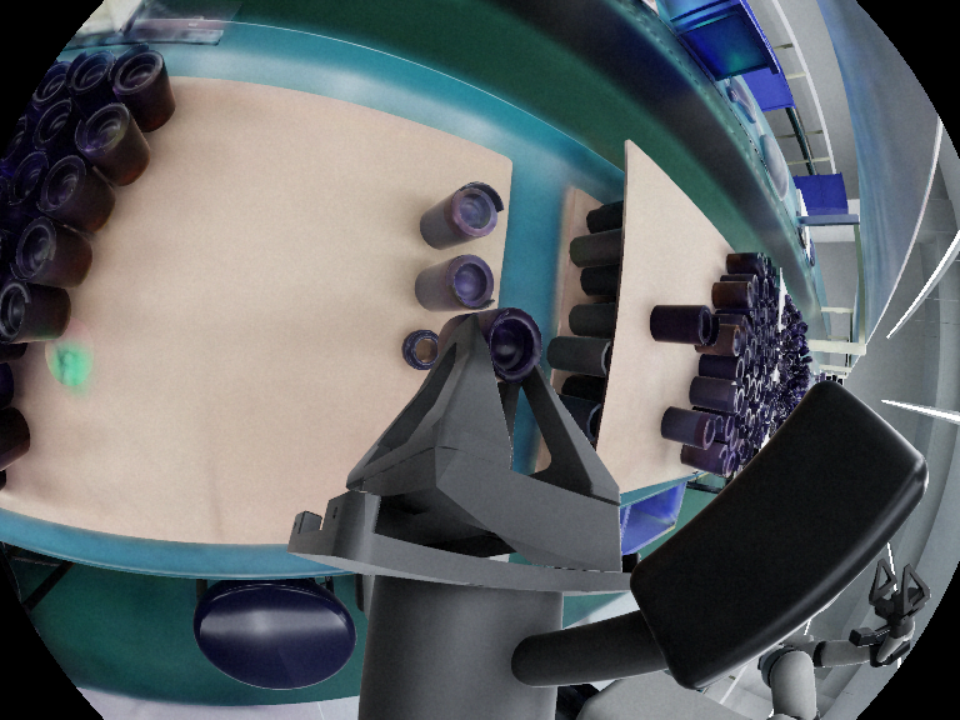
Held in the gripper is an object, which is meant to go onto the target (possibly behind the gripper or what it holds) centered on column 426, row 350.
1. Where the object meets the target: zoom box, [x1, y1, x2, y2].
[340, 230, 550, 440]
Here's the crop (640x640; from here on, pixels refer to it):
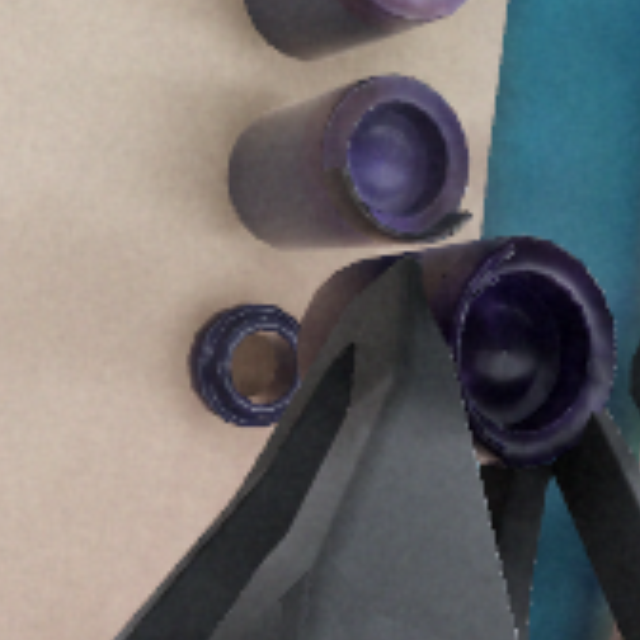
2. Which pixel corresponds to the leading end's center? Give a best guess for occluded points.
(381, 350)
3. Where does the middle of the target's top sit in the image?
(265, 367)
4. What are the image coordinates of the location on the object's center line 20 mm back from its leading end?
(440, 351)
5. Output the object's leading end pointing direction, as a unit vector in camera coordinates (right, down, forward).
[-0.47, -0.04, 0.88]
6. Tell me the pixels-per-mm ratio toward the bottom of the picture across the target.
5.1
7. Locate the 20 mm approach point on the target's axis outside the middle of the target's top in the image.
(310, 374)
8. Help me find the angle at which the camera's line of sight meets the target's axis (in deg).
24 degrees
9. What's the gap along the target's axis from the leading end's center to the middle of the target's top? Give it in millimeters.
41 mm
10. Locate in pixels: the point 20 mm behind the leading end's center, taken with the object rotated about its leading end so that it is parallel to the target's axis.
(449, 357)
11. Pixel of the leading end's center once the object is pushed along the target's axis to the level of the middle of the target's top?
(277, 339)
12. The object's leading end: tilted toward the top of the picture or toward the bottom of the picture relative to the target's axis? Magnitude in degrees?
Down, 2 degrees
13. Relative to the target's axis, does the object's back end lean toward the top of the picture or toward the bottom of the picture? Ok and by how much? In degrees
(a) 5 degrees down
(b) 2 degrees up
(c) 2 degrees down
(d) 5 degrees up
b
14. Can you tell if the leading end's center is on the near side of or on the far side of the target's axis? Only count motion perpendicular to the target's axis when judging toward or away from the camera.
Far side
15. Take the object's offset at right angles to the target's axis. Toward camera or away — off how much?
2 mm away from the camera.
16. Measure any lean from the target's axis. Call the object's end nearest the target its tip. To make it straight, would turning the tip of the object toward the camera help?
Yes
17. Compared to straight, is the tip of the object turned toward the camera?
No
